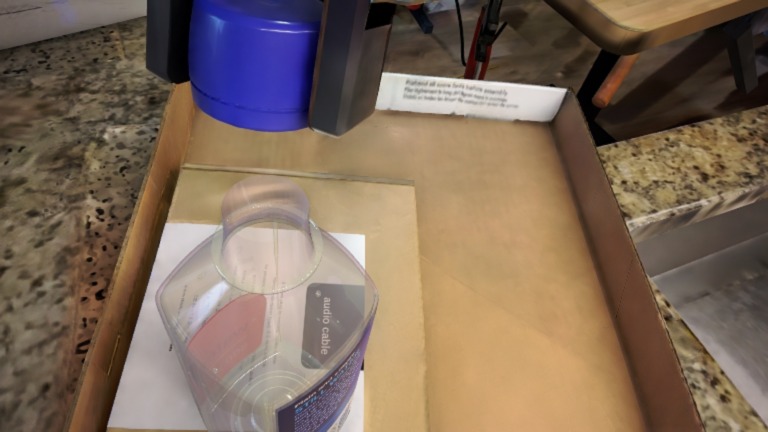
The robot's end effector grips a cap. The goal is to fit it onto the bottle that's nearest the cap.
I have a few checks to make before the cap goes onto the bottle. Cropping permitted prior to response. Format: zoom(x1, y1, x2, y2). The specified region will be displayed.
zoom(70, 0, 440, 370)
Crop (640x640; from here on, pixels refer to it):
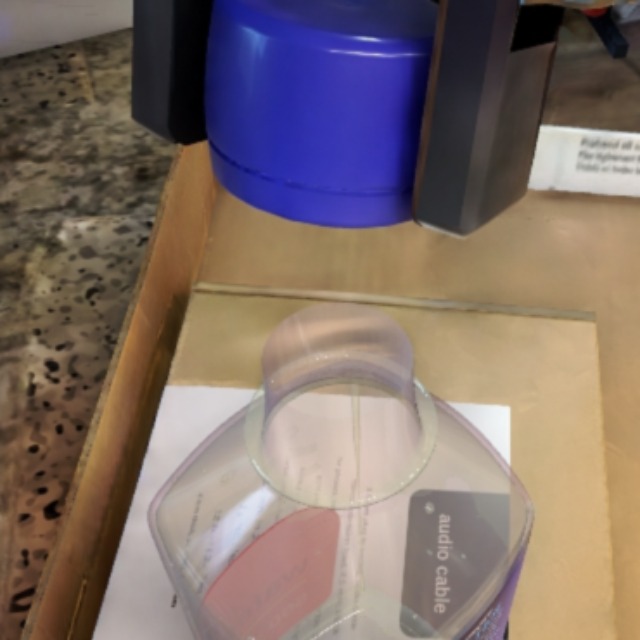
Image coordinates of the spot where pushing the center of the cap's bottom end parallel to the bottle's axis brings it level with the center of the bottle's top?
(341, 339)
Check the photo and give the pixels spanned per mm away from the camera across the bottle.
5.1
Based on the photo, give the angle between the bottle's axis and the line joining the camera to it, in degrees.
38.2°
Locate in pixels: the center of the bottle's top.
(338, 356)
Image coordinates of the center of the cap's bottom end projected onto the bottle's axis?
(329, 196)
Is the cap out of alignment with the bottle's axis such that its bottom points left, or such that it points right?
left
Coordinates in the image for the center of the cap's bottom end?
(333, 177)
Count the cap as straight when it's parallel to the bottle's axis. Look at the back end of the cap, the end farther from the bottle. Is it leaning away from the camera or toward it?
Away
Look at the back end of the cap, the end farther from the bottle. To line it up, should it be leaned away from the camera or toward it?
Toward it
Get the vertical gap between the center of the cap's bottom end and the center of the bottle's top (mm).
32.8 mm
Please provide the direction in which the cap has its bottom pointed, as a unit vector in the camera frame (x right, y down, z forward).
[-0.19, 0.82, 0.55]
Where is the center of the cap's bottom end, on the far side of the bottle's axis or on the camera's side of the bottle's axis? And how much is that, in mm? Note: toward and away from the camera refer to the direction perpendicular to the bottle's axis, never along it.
far side, 3.4 mm
